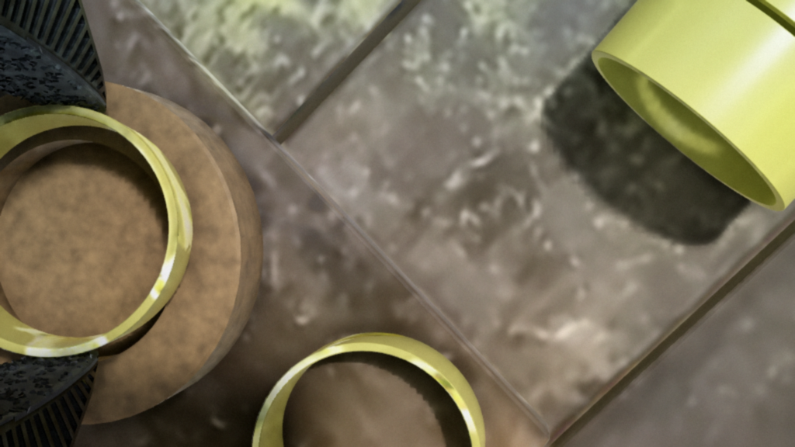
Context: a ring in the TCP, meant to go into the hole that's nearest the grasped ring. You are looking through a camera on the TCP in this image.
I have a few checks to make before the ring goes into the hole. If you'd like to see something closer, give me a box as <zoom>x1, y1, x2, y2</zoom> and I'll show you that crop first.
<zoom>0, 27, 420, 447</zoom>
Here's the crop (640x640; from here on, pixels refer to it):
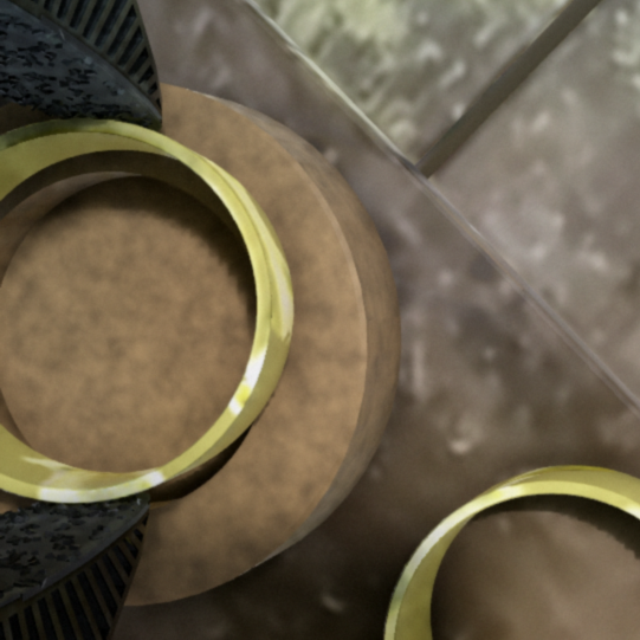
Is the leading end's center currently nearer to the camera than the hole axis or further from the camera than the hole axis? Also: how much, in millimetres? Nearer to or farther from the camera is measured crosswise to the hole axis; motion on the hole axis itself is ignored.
Nearer, 5.7 mm
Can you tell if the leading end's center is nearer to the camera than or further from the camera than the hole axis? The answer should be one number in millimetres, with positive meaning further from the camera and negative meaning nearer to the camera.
-5.7
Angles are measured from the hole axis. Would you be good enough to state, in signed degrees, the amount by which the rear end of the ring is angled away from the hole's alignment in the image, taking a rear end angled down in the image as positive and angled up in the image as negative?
-2°
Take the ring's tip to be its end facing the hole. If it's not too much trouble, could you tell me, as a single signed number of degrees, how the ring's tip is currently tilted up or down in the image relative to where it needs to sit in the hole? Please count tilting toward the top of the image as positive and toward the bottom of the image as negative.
-2°
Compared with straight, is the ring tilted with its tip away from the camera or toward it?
It's tilted with its tip away from the camera.
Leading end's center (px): [121, 310]
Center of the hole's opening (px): [110, 343]
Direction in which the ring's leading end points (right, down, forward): [-0.07, 0.02, 1.00]
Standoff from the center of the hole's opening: 6.4 mm
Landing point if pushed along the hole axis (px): [141, 309]
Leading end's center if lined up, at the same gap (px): [88, 346]
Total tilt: 13°
